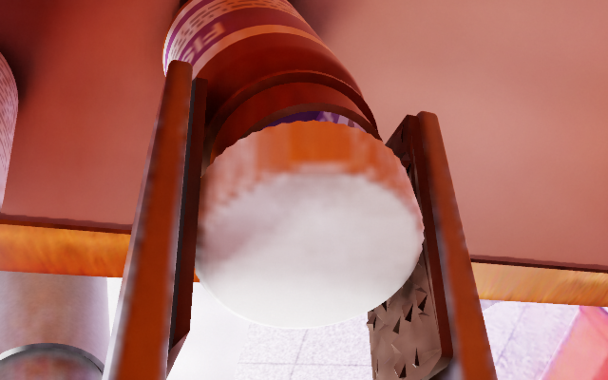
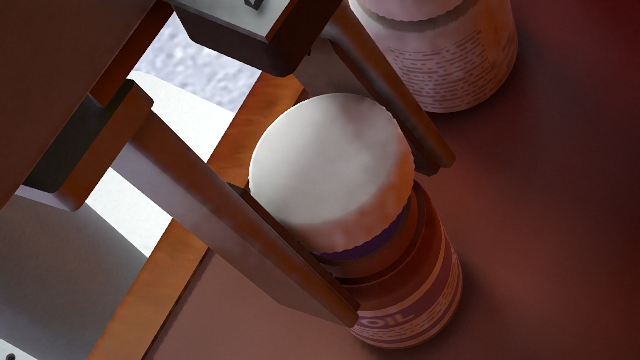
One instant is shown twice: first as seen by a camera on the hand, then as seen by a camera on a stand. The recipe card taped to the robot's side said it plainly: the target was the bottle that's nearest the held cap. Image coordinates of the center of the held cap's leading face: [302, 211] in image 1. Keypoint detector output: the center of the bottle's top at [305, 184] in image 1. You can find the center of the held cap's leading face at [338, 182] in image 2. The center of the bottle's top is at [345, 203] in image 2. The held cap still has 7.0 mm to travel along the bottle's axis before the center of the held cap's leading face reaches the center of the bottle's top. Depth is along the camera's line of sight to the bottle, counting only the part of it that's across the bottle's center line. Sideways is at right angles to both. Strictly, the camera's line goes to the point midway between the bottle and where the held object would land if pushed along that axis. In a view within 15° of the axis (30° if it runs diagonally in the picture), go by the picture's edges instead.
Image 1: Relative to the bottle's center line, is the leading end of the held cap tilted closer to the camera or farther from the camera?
Closer
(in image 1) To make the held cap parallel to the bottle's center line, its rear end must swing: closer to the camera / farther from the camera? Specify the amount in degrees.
Closer, 5 degrees
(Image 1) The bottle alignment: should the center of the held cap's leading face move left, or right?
Right
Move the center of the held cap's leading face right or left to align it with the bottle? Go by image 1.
Right
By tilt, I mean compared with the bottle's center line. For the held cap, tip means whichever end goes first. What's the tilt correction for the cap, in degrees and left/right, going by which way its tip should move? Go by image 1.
12° left
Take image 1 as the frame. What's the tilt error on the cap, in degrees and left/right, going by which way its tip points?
12° right
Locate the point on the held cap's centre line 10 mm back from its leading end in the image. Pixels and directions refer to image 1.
[309, 253]
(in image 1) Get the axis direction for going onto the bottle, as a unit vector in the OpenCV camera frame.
[-0.26, -0.50, 0.82]
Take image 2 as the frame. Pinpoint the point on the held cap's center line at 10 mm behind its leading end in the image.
[323, 159]
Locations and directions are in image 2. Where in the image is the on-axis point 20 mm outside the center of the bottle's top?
[326, 172]
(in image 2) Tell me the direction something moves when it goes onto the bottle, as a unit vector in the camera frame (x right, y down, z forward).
[0.24, 0.36, 0.90]
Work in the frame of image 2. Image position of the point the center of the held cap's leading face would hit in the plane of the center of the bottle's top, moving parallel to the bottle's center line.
[344, 193]
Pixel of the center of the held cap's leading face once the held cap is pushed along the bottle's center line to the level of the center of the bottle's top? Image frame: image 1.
[292, 190]
